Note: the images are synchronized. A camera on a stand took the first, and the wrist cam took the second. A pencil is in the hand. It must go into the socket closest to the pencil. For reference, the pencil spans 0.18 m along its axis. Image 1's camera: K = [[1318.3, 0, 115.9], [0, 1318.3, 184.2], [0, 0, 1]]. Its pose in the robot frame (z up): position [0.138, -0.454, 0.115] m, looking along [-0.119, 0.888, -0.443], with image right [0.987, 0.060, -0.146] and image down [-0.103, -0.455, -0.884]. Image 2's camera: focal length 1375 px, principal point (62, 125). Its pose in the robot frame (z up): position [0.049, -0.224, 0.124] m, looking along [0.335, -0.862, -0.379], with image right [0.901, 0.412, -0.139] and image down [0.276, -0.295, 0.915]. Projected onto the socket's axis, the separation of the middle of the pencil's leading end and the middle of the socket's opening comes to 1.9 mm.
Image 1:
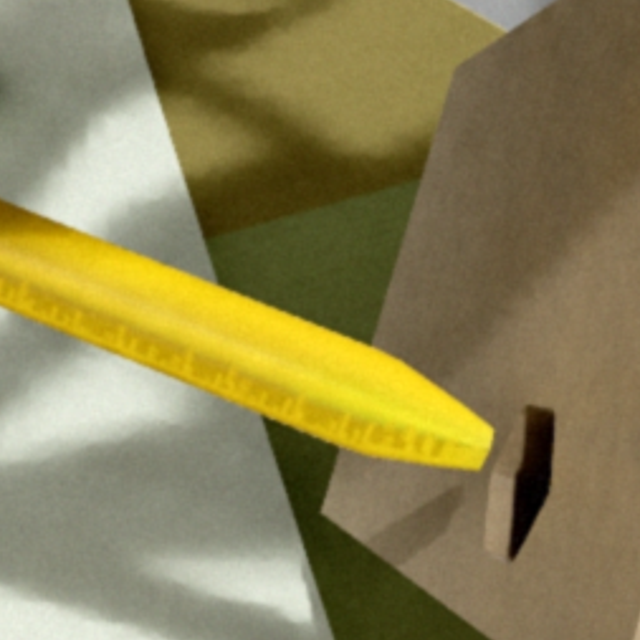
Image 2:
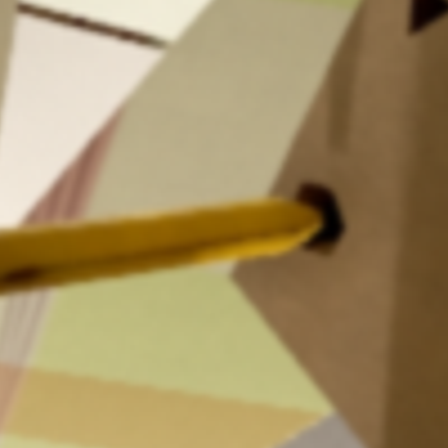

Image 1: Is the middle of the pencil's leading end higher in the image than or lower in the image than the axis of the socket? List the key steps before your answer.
Leading end at (489, 451), socket at (518, 481)
Gap along the axis ≈ 1.9 mm
Pushed straight in, it lands at (516, 460)
Its miss has a component of 19.5 px toward the top of the picture
Scale that way ≈ 15.09 px/mm
Offset = 19.5 / 15.09 = 1.3 mm
So: higher
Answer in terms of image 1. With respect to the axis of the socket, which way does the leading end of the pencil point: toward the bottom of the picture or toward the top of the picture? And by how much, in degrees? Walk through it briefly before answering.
Leading end at (489, 451)
30 mm back along its center line: (80, 285)
If it were straight, that would be at (66, 312)
The difference has a component of 31.0 px toward the top of the picture
At about 14.56 px/mm, that's 31.0 / 14.56 = 2.1 mm
Its back end leans asin(2.1 / 30) = 4° that way, so its leading end points toward the bottom of the picture
So: down, 4 degrees
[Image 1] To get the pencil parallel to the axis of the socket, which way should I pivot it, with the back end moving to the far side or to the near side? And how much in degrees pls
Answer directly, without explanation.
near side, 8 degrees
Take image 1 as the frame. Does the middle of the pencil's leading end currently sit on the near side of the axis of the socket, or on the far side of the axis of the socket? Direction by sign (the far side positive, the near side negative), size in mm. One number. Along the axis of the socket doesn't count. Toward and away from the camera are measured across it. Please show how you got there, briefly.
Image 1: leading end at (489, 451), socket at (518, 481)
Image 2: leading end at (316, 218), socket at (316, 218)
Let g be the gap along the axis, d the offset away from image 1's camera, and s the offset downward in image 1
s ≈ -1.3 mm
In image 1 it looks 2.3 mm out along the axis: 0.94 g + 0.34 d = 2.3
In image 2 it looks 0.1 mm out along the axis: 0.74 g - 0.51 d + 0.43 s = 0.1
Solving: g = 1.9 mm, d = 1.5 mm
So: 1.5
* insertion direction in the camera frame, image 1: [0.95, 0.31, 0.00]
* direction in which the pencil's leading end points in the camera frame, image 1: [0.92, 0.36, -0.14]
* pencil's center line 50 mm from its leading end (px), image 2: (47, 255)
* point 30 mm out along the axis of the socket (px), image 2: (149, 250)
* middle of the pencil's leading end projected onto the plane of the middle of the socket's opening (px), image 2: (325, 216)
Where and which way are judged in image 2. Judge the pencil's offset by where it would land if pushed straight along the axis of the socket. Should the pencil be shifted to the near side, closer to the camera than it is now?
No
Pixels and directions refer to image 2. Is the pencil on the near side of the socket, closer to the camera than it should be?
Yes
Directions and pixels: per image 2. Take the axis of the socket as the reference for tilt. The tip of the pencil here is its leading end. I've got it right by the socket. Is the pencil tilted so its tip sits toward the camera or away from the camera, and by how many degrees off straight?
Tip away from the camera, 8°
